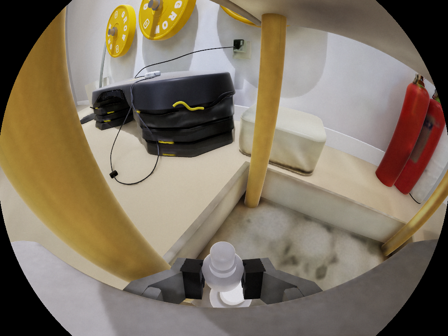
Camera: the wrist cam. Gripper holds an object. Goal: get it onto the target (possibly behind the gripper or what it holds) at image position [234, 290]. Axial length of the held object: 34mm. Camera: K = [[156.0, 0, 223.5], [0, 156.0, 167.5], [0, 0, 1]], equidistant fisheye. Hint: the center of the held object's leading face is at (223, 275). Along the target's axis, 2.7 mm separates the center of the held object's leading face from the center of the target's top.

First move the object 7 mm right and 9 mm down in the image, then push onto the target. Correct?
Not yet. Swing the object's rear end 6° down in the image, pivoting on its bottom. Then make that move, and slide it straight on.

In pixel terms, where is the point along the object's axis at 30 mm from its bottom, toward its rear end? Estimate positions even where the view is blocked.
(222, 254)

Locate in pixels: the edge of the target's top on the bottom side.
(235, 303)

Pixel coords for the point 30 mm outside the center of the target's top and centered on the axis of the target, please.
(239, 283)

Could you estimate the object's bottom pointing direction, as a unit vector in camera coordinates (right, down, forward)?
[0.00, 0.84, 0.54]

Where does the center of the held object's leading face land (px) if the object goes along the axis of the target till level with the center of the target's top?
(223, 276)

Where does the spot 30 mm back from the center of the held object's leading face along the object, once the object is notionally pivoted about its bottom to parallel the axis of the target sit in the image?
(223, 261)
